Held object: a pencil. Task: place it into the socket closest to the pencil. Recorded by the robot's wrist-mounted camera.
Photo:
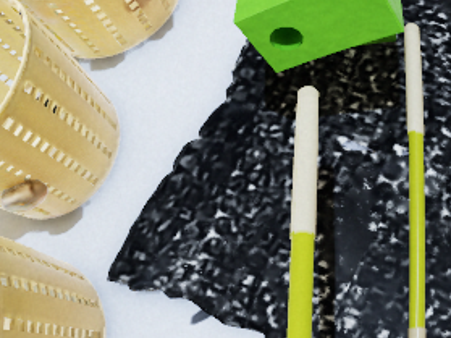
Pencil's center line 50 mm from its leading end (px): (304, 202)
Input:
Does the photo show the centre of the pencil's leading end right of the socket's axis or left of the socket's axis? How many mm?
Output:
Right, 9.0 mm
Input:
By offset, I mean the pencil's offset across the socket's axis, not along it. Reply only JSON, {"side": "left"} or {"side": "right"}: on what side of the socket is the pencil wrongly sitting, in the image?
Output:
{"side": "right"}
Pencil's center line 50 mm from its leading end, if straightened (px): (304, 203)
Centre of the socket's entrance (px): (286, 39)
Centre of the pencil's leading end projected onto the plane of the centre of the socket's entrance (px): (310, 39)
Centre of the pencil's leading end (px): (308, 91)
